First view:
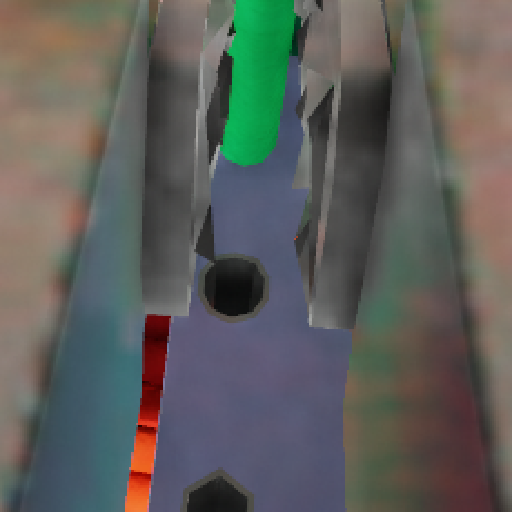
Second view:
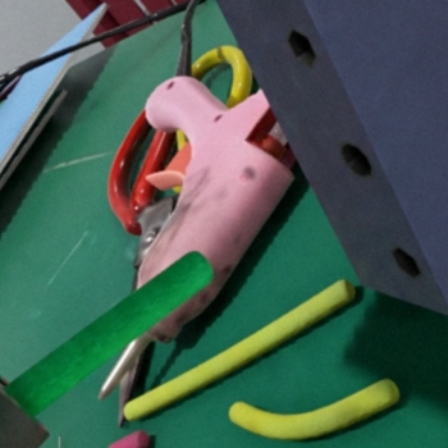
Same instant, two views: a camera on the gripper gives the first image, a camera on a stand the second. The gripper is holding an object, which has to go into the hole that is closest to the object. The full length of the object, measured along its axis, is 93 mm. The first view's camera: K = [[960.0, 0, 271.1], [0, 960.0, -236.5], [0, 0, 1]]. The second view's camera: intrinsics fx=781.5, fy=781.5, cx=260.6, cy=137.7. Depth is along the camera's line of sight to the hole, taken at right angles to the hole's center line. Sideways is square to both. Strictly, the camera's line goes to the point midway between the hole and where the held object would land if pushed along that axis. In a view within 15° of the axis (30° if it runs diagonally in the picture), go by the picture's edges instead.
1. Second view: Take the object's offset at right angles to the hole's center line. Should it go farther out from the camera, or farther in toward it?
Farther out from the camera, 1.1 mm.
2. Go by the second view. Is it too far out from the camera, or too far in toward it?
Too far in toward the camera, 1.1 mm.
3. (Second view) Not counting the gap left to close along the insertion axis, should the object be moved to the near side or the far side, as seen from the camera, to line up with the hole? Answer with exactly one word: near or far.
far
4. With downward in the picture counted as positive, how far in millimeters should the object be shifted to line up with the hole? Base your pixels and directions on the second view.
+1.9 mm
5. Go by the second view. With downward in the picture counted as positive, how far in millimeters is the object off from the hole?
-1.9 mm
